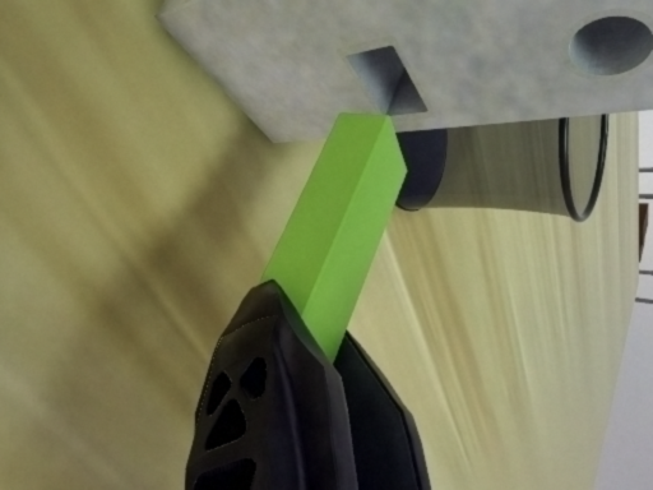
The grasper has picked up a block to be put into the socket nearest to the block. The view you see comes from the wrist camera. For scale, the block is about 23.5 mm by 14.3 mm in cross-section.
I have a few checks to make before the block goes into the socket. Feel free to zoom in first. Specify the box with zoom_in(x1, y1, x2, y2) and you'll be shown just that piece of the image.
zoom_in(160, 10, 550, 400)
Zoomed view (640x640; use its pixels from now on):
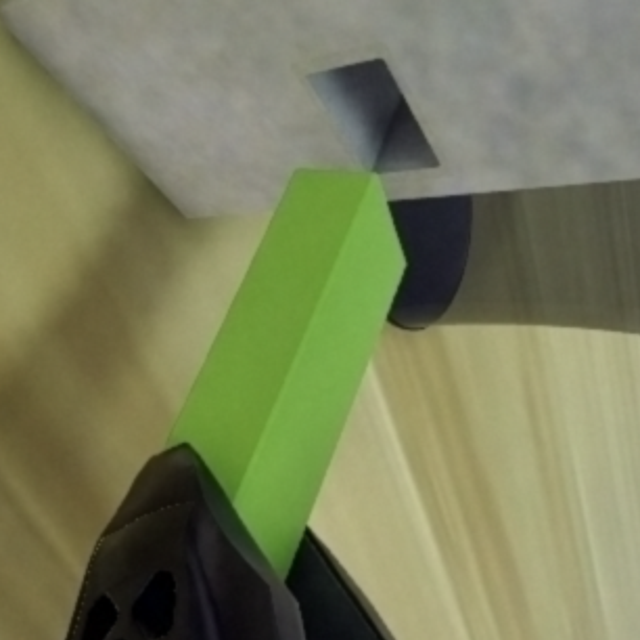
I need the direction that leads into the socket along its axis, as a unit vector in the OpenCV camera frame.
[0.37, -0.87, 0.33]
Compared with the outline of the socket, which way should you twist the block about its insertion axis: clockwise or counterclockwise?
Twist it counterclockwise.
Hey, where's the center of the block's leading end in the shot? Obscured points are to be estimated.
[354, 216]
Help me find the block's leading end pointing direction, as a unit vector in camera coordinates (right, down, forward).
[0.37, -0.86, 0.35]
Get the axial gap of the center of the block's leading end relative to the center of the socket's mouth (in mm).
16.7 mm
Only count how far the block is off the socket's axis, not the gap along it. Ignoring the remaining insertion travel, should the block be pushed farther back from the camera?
No.
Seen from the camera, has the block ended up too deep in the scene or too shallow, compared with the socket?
Too deep
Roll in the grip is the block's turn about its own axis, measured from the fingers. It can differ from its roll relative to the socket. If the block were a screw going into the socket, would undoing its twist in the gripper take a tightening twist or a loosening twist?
It would take a loosening twist of 12 degrees.
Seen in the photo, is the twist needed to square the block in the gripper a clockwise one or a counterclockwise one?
It's a counterclockwise twist.
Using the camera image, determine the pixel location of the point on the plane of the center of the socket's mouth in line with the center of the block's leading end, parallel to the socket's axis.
[385, 141]
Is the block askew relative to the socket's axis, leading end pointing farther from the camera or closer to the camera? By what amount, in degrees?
farther, 1 degree
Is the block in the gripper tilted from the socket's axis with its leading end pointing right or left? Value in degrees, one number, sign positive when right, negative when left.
0
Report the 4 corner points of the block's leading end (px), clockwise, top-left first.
[295, 165], [378, 169], [408, 263], [335, 255]
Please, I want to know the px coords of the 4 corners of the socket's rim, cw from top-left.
[304, 75], [382, 57], [441, 166], [368, 175]
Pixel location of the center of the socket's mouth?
[374, 122]
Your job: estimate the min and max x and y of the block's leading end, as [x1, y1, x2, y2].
[295, 165, 408, 263]
